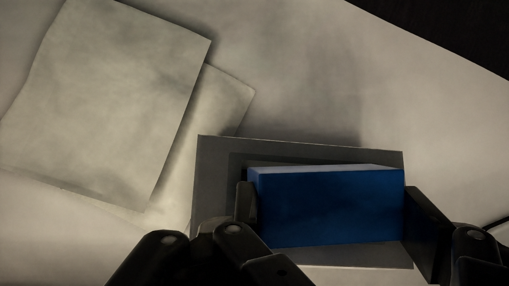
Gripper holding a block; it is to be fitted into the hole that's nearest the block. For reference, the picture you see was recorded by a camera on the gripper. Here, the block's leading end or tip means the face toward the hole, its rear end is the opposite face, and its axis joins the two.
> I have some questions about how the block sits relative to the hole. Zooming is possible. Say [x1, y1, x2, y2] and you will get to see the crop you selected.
[210, 50, 440, 280]
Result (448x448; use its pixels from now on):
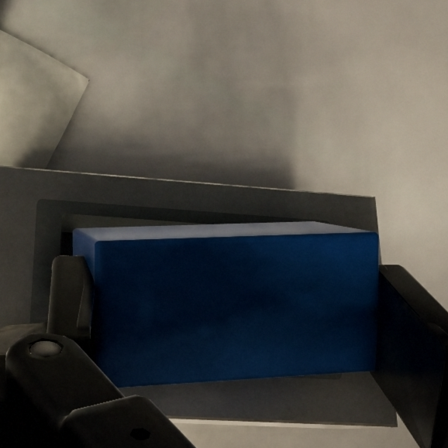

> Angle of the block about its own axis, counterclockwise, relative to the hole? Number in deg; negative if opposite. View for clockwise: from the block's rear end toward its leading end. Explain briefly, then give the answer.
Across its leading end, its midline runs from (196, 224) to (197, 346)
Matched to the hole, that would run from (202, 224) to (191, 346)
So it's rolled about 6° counterclockwise
=> 6

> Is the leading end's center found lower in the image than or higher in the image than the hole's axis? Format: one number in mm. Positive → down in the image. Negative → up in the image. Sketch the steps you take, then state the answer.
Leading end at (197, 285), hole at (188, 288)
Gap along the axis ≈ 6.6 mm
Pushed straight in, it lands at (189, 290)
Its miss has a component of 2.1 px down in the image
Scale that way ≈ 4.09 px/mm
Offset = 2.1 / 4.09 = 0.5 mm
=> 0.5

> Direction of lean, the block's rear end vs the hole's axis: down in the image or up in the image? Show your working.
Leading end at (197, 285)
20 mm back along its center line: (227, 302)
If it were straight, that would be at (224, 267)
The difference has a component of 33.5 px down in the image
At about 4.74 px/mm, that's 33.5 / 4.74 = 7.1 mm
Its rear end leans asin(7.1 / 20) = 21° that way, so its leading end points up in the image
=> down

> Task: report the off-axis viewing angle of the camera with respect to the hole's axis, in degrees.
20 degrees

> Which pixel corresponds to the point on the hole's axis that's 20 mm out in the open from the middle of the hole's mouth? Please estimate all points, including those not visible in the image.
(214, 271)

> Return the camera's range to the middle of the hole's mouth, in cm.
18.8 cm

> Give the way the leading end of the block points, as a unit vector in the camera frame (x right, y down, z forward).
[-0.17, -0.04, 0.98]
